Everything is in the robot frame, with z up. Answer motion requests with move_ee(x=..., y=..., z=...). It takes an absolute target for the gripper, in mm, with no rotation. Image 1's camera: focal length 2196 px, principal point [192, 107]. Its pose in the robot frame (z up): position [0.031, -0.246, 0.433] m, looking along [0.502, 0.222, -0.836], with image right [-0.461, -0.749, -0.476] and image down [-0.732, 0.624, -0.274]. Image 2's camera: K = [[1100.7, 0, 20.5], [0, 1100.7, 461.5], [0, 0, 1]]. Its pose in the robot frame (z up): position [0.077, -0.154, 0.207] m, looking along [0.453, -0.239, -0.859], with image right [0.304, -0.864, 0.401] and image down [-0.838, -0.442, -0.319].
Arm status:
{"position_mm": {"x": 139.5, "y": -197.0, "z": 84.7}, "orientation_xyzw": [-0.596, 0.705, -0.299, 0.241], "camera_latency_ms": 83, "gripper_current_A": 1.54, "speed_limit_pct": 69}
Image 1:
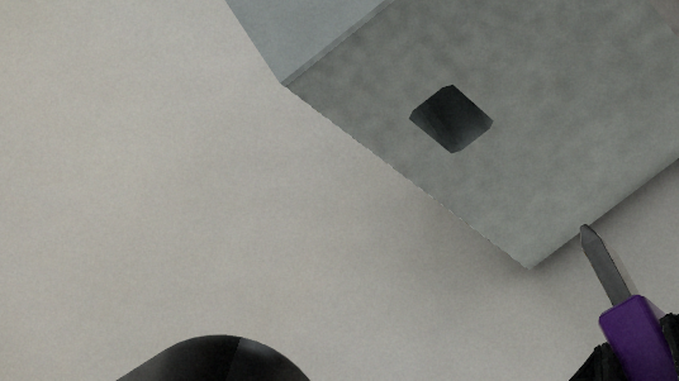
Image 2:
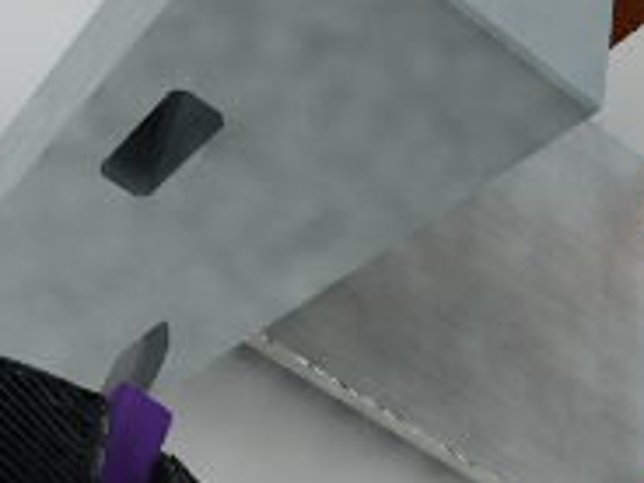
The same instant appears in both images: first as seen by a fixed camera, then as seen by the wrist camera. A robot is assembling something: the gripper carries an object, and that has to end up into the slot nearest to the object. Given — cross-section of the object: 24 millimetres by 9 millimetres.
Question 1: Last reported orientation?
[-0.596, 0.705, -0.299, 0.241]
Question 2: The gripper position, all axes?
{"x": 139.5, "y": -197.0, "z": 84.7}
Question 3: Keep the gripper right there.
move_ee(x=139.5, y=-197.0, z=84.7)
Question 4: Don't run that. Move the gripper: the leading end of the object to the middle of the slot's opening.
move_ee(x=172.3, y=-188.8, z=84.4)
